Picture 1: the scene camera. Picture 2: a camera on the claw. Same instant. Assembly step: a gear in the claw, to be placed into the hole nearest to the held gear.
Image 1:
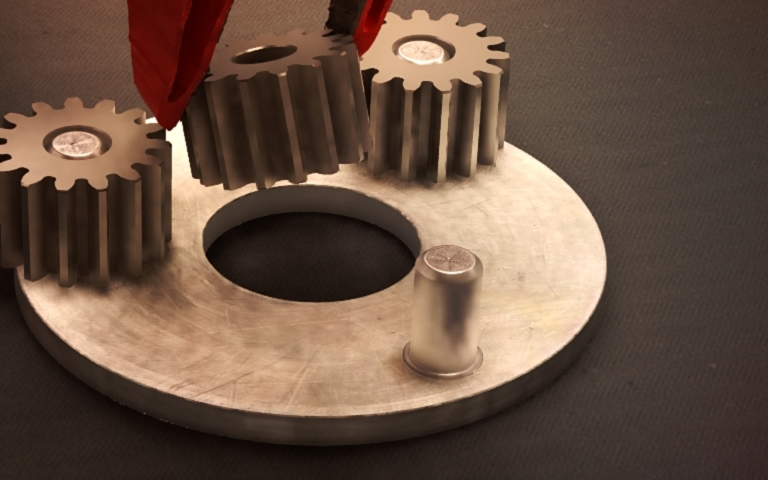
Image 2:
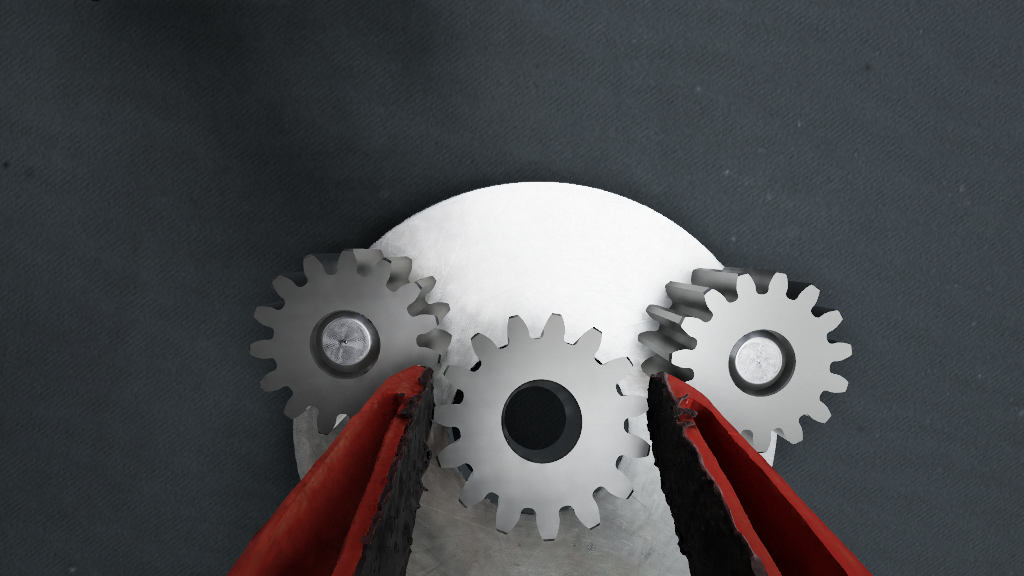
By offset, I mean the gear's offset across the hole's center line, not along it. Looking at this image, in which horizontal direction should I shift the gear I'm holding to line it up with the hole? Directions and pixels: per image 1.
To the right.

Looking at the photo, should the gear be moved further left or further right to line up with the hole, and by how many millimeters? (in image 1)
Further right, 7.2 mm

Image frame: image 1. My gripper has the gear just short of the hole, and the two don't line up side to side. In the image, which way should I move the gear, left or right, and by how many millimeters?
Right, 7.2 mm

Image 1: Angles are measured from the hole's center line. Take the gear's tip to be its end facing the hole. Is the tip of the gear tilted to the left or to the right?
The tip is tilted to the right.

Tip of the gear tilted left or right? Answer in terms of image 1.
Right

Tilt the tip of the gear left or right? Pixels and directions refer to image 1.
Left

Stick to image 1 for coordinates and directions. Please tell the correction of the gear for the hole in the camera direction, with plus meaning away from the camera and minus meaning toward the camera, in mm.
-6.3 mm

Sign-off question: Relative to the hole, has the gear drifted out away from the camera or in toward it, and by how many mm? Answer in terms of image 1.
Out away from the camera, 6.3 mm

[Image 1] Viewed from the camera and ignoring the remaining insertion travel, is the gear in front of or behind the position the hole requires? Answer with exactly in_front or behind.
behind

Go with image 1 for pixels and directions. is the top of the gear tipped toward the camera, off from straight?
no
